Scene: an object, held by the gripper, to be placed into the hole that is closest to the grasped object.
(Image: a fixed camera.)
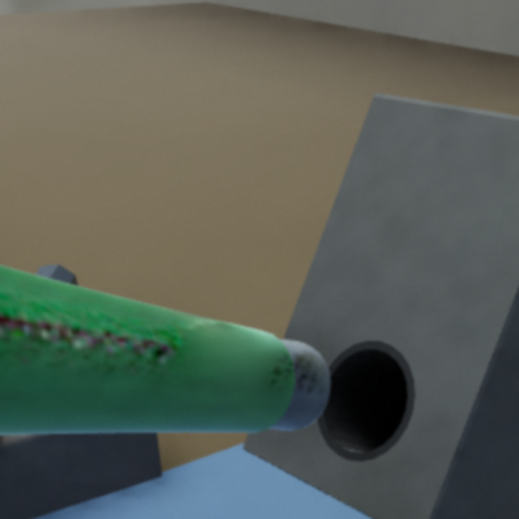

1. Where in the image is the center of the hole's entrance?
(364, 400)
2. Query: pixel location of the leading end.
(301, 387)
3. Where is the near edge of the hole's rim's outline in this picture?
(405, 412)
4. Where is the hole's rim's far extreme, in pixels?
(325, 389)
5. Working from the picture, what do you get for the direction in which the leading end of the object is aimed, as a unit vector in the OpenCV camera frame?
[0.50, 0.05, 0.86]
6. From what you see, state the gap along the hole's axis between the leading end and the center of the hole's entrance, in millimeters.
11 mm
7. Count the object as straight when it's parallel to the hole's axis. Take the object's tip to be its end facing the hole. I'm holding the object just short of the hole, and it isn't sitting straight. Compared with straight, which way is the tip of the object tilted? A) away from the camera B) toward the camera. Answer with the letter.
A
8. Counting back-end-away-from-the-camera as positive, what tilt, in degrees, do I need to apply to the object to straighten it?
6 degrees
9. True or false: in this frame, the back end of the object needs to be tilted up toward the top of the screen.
True
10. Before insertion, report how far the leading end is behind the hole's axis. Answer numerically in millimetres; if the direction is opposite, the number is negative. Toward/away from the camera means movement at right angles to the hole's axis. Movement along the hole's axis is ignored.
0
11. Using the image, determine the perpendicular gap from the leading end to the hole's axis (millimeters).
1 mm
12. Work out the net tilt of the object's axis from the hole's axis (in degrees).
8°
